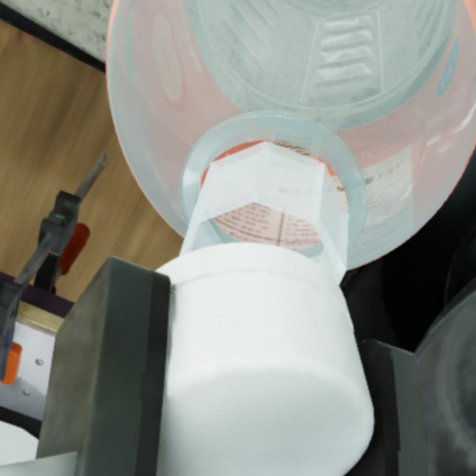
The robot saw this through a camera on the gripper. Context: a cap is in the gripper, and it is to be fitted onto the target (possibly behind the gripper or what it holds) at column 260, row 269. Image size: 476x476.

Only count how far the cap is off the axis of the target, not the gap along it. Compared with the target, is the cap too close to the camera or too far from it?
Too far
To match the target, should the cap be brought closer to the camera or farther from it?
Closer
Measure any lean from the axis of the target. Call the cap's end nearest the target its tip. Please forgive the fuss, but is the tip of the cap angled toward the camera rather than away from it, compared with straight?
Yes
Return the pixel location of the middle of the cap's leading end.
(237, 330)
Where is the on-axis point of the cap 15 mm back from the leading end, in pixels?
(247, 413)
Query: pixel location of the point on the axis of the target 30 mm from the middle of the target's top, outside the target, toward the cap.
(232, 410)
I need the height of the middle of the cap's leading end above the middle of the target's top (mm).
12.7
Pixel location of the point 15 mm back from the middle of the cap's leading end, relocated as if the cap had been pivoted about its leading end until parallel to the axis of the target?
(221, 405)
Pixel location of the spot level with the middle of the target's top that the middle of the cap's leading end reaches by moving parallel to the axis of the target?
(248, 277)
